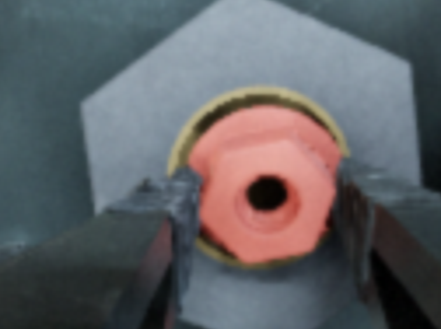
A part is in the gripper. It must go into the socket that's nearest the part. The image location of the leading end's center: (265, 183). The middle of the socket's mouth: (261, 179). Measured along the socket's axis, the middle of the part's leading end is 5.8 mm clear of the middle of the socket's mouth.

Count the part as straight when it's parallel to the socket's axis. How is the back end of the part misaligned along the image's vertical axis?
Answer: Tilted down
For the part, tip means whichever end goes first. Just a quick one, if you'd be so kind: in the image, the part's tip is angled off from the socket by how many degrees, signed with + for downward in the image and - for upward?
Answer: -9°
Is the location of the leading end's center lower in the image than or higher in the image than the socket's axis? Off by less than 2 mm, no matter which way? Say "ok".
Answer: ok
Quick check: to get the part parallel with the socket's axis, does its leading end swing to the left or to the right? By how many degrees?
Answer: Left, 6 degrees
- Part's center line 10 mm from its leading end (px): (267, 200)
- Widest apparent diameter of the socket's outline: 171 px
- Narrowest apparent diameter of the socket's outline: 165 px
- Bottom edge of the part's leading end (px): (265, 256)
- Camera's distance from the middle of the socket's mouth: 15.9 cm
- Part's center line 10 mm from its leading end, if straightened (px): (272, 192)
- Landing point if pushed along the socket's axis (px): (262, 178)
